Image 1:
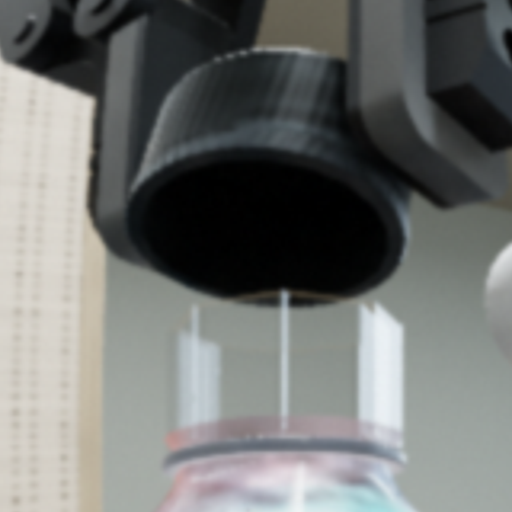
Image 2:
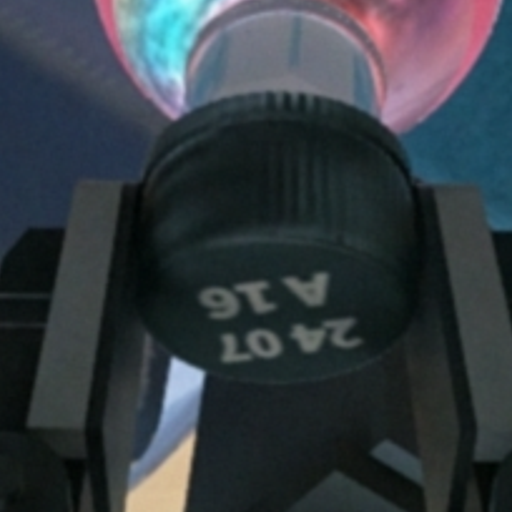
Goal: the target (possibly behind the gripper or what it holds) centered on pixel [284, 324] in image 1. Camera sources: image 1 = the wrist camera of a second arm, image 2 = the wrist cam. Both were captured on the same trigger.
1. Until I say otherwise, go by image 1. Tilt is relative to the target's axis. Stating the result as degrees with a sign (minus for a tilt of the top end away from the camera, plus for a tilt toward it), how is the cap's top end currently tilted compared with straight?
-15.8°

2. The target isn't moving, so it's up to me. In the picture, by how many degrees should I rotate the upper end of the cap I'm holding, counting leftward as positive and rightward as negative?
7.9°

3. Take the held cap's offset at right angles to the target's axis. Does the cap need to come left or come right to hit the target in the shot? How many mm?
Right, 2.4 mm

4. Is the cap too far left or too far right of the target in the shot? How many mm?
Left, 2.4 mm

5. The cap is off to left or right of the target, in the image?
Left

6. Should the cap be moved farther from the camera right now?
Yes
